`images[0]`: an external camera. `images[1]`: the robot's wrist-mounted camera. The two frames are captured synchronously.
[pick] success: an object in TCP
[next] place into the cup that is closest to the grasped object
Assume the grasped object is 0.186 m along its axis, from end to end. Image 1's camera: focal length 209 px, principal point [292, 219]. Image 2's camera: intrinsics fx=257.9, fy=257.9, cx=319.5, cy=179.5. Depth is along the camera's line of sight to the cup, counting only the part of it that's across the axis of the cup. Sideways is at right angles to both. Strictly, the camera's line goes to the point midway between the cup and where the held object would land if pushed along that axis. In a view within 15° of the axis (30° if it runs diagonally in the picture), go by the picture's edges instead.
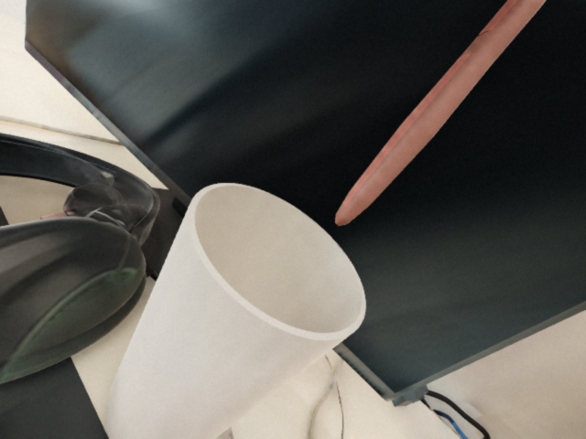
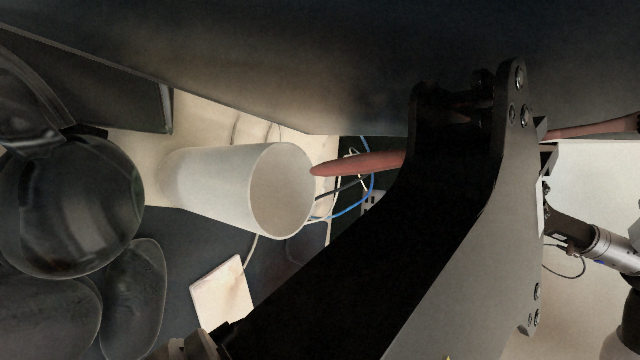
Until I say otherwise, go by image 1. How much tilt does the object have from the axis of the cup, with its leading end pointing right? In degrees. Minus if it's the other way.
-1
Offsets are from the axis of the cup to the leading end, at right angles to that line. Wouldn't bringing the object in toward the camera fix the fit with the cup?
Yes
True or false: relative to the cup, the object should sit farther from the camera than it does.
False
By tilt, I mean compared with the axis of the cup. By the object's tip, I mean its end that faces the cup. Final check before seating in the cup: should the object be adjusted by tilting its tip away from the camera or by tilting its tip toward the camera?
It should be adjusted by tilting its tip 9° away from the camera.
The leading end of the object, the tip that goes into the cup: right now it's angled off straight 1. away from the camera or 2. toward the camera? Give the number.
2
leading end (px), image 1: [337, 224]
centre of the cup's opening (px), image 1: [287, 240]
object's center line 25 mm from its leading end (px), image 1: [377, 176]
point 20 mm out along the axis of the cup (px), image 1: [318, 200]
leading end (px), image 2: [310, 171]
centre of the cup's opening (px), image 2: [286, 191]
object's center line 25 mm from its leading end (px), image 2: [337, 167]
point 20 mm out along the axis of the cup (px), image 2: [307, 193]
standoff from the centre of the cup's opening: 12.9 mm
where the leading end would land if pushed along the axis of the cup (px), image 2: [297, 170]
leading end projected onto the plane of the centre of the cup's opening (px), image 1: [319, 245]
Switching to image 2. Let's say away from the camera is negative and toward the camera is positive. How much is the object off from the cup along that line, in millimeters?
-10.1 mm
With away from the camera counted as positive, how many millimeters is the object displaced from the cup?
10.1 mm
